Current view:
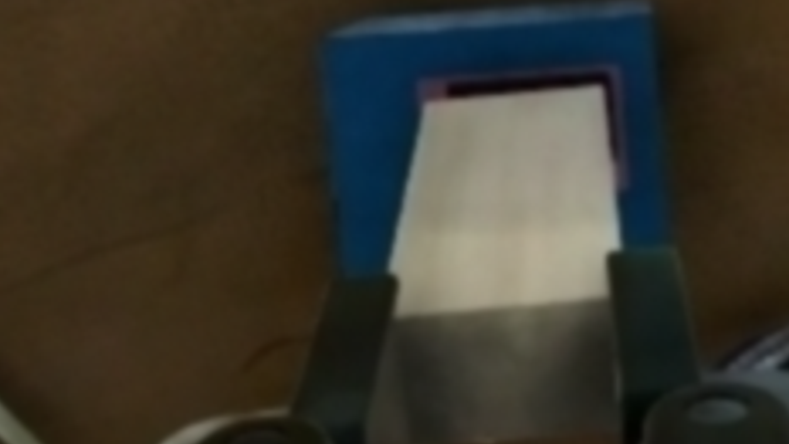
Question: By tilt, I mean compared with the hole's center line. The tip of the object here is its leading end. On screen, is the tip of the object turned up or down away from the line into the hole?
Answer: up
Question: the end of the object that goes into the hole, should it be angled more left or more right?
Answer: right
